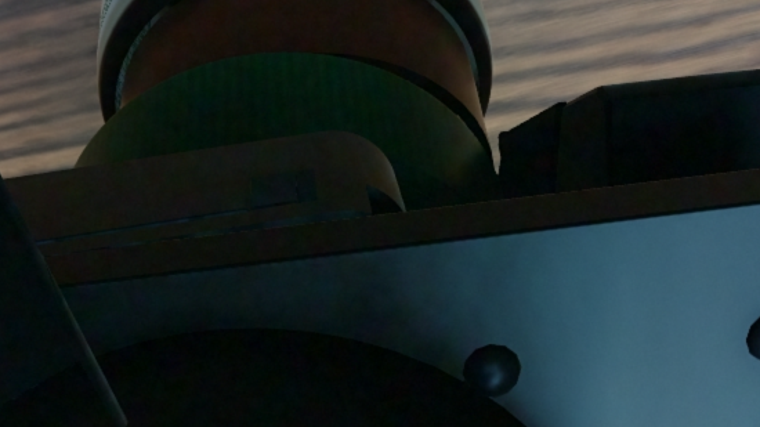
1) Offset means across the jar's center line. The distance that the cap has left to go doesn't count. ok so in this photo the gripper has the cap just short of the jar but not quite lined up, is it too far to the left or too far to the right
too far to the left

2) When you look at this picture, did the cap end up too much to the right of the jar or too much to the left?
left

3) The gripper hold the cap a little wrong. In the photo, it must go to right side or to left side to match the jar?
Right side

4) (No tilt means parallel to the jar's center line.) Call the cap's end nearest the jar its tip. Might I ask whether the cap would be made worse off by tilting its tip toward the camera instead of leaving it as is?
No

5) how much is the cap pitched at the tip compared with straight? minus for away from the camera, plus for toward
-12°
